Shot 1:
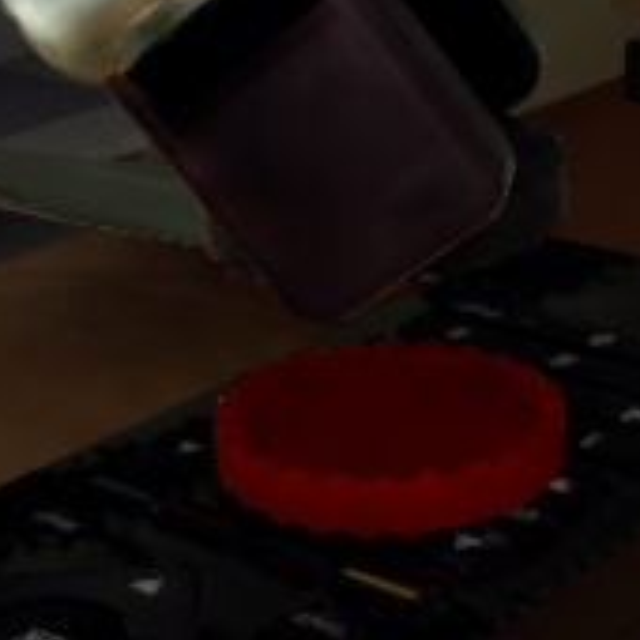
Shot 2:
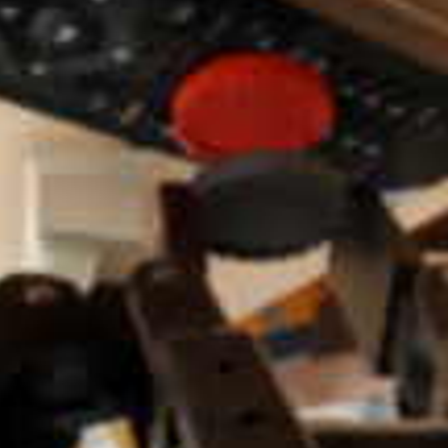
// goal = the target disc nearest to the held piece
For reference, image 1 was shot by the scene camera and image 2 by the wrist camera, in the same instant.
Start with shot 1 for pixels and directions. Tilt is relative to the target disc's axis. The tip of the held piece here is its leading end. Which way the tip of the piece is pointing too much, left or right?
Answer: It points too much to the right.
